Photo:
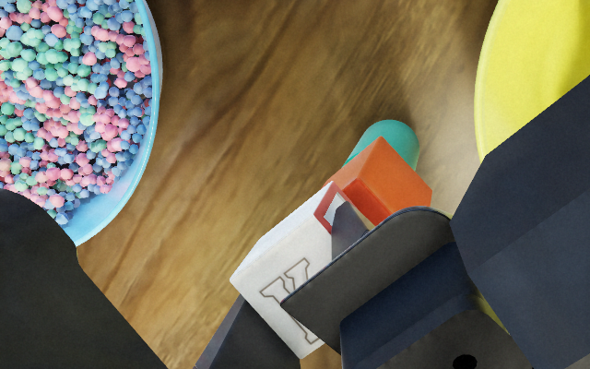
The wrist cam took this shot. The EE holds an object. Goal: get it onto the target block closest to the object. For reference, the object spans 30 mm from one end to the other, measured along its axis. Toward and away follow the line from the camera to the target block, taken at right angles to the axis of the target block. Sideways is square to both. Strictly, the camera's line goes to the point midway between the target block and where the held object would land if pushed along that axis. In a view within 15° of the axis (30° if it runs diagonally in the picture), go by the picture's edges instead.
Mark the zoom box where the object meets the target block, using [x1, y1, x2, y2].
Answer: [120, 9, 480, 369]
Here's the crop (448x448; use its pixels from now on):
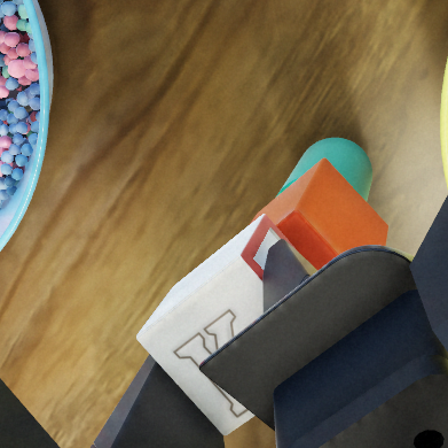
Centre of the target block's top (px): [291, 290]
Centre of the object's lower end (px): [257, 295]
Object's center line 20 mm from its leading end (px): [240, 329]
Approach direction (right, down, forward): [0.25, -0.27, 0.93]
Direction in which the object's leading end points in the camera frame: [0.22, -0.28, 0.93]
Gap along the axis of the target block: 5.6 mm
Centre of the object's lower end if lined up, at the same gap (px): [287, 299]
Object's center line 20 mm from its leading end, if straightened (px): [238, 329]
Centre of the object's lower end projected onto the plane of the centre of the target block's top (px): [261, 286]
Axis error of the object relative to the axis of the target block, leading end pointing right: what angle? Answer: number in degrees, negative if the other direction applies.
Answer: -1
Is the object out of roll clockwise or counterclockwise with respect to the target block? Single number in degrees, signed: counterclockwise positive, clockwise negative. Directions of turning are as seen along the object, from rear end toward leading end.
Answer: -1
